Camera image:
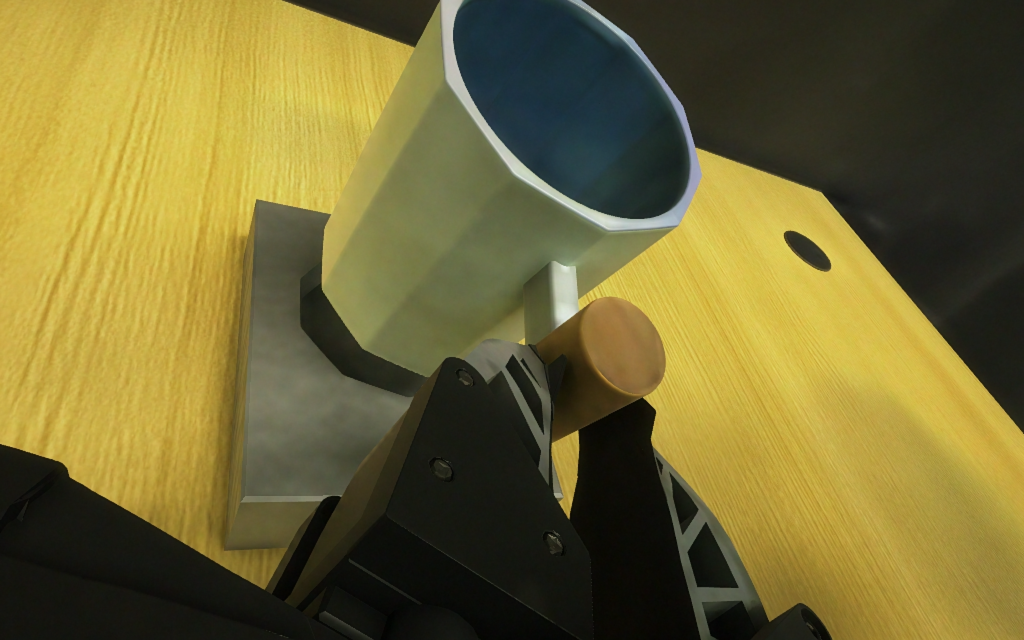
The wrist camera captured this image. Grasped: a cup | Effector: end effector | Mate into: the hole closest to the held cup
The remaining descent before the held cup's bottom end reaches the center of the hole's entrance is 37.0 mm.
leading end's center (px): (424, 278)
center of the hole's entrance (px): (397, 315)
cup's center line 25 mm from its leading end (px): (452, 246)
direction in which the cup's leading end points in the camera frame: [-0.51, 0.41, 0.76]
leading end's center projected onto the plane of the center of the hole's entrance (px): (394, 338)
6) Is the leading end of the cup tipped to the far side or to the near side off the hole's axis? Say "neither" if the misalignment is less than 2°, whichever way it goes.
far side
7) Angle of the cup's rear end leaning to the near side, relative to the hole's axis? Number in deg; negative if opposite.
13
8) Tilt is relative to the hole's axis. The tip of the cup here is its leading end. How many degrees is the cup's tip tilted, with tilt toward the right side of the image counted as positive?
-8°
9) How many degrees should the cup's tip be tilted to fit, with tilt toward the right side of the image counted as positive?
8°
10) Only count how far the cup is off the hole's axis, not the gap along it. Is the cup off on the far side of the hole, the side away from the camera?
No
